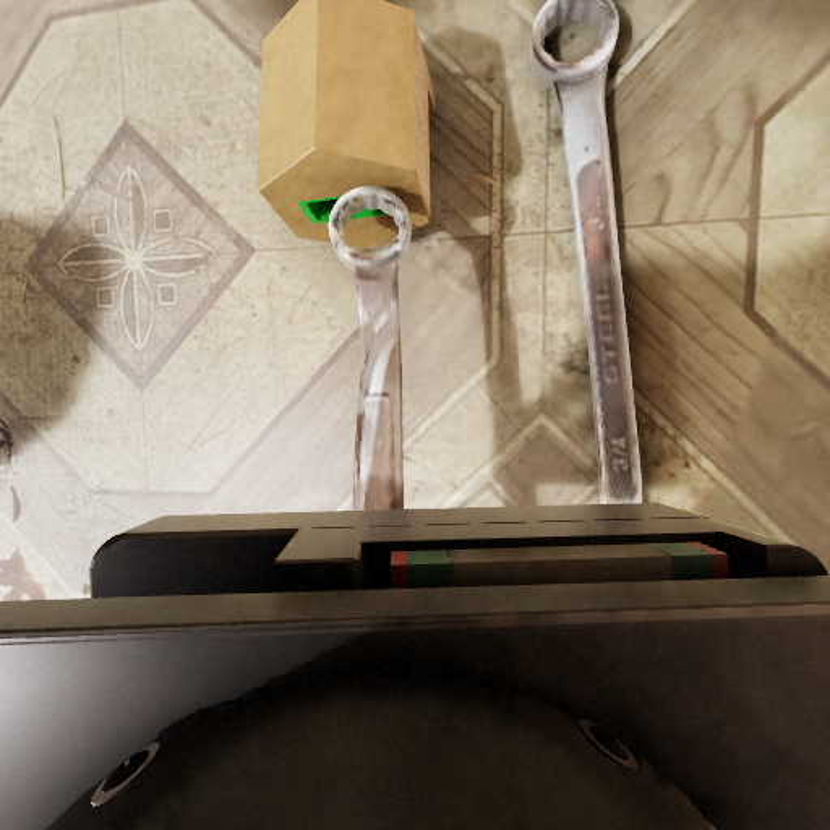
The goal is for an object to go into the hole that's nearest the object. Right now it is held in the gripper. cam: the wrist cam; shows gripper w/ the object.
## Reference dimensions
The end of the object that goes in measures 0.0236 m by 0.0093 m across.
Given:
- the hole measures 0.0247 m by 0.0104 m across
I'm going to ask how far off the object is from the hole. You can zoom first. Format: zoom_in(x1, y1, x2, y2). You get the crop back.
zoom_in(130, 10, 590, 470)
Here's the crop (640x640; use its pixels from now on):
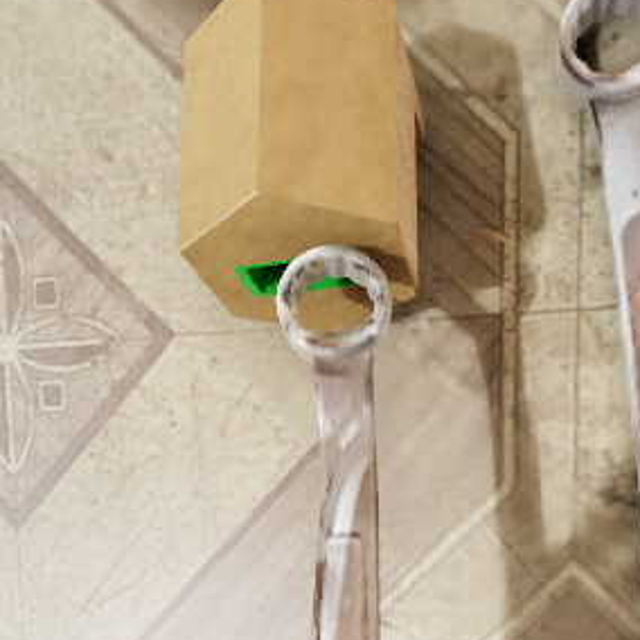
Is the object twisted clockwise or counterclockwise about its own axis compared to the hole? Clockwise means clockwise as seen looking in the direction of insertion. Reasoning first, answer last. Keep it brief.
Across its leading end, its midline runs from [307, 253] to [362, 253]
Matched to the hole, that would run from [309, 256] to [361, 250]
So it's rolled about 12° clockwise
Final answer: Clockwise
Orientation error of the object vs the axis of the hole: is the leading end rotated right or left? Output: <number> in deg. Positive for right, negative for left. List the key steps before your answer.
Leading end at [335, 253]
50 mm back along its center line: [336, 488]
If it were straight, that would be at [334, 484]
The difference has a component of 2.5 px right
At about 4.98 px/mm, that's 2.5 / 4.98 = 0.5 mm
Its tail end leans asin(0.5 / 50) = 1° that way, so its leading end points left
Final answer: -1
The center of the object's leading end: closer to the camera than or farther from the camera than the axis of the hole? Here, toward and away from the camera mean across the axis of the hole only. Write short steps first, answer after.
Leading end at [335, 253], hole at [304, 275]
Gap along the axis ≈ 0.9 mm
Pushed straight in, it lands at [335, 249]
Its miss has a component of 27.6 px closer to the camera
Scale that way ≈ 2.74 px/mm
Offset = 27.6 / 2.74 = 10.1 mm
Final answer: Closer
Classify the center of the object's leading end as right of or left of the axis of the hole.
Right
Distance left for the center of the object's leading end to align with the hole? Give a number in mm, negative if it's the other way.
6.5
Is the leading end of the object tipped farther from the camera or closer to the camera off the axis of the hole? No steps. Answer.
Closer
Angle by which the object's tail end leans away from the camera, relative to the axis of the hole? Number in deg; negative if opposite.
4
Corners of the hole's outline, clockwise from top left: [243, 268], [351, 254], [363, 282], [261, 294]
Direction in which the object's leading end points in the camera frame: [-0.01, -1.00, 0.08]
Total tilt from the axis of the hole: 4°
